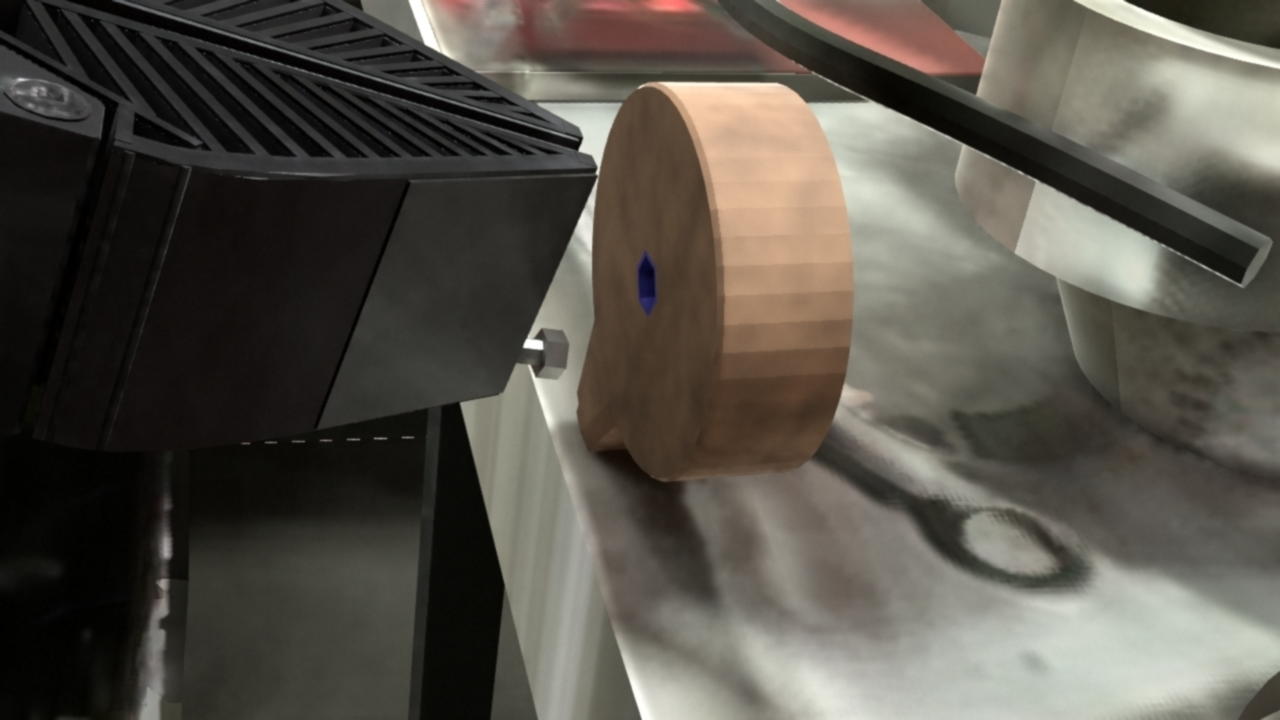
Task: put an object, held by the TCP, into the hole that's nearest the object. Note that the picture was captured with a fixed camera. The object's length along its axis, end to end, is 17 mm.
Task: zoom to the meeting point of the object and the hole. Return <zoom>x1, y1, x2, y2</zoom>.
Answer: <zoom>420, 160, 780, 520</zoom>
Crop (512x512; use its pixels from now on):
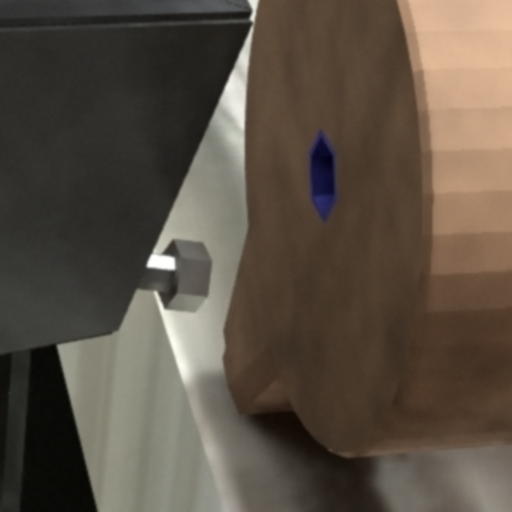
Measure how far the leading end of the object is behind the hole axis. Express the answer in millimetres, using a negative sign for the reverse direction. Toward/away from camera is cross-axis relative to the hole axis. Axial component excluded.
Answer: -5.7
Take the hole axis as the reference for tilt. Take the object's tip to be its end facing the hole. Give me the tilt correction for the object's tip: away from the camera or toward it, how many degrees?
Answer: Toward the camera, 6°
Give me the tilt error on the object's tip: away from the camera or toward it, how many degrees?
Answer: Away from the camera, 6°
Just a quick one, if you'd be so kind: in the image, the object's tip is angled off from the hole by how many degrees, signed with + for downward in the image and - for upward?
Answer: +9°
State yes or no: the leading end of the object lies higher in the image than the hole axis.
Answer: no
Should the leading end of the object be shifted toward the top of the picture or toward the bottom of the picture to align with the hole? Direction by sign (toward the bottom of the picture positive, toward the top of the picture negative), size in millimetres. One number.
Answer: -7.2
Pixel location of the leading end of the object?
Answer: (199, 277)
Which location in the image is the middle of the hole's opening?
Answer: (322, 176)
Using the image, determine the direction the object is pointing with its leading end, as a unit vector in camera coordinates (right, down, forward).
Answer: [0.91, 0.11, 0.40]
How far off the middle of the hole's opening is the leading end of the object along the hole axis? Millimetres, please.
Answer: 11.7 mm
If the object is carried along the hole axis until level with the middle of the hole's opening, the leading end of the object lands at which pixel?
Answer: (351, 269)
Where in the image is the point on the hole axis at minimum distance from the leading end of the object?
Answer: (175, 181)
